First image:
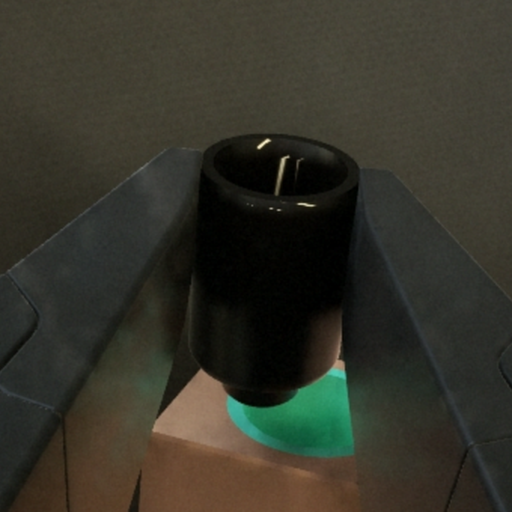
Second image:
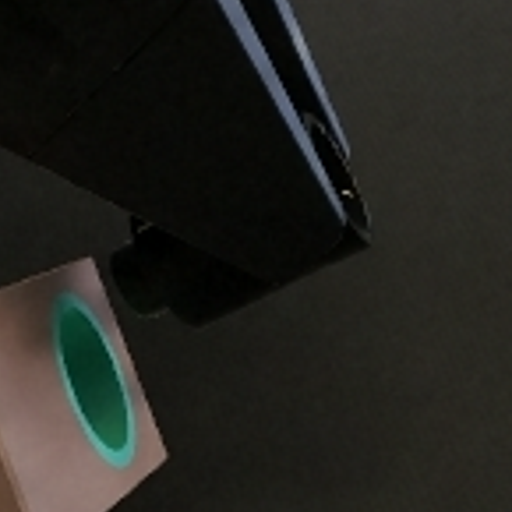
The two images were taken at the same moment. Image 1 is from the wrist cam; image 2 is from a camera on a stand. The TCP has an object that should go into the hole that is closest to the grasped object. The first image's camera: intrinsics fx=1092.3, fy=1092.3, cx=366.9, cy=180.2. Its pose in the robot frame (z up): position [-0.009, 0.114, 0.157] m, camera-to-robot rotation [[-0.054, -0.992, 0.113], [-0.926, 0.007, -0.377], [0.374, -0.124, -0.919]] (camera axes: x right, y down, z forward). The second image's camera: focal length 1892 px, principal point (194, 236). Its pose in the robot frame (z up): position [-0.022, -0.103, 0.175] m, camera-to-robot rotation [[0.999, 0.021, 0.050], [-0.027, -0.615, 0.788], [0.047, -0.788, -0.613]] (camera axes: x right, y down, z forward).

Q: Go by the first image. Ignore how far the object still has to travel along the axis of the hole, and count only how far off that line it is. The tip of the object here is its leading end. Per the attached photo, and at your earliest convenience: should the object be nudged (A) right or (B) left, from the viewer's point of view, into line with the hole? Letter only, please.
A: A
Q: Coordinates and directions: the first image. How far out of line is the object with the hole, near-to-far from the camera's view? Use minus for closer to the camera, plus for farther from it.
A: -7.5 mm
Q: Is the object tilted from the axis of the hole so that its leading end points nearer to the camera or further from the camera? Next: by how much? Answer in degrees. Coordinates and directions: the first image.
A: 6 degrees further
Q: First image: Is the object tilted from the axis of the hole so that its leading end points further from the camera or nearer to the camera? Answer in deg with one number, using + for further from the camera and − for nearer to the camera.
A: +6
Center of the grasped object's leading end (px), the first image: (260, 385)
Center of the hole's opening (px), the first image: (313, 407)
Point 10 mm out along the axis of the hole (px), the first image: (322, 338)
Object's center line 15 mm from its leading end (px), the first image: (270, 278)
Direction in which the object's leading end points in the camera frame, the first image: [-0.12, 0.90, 0.42]
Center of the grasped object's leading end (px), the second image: (128, 285)
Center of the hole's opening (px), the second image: (94, 378)
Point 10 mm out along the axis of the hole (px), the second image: (169, 351)
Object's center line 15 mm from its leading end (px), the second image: (234, 231)
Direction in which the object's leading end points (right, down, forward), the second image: [-0.86, 0.44, 0.26]
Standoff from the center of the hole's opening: 6.7 mm
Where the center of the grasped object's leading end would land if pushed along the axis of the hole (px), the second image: (78, 304)
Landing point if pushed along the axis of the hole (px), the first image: (255, 433)
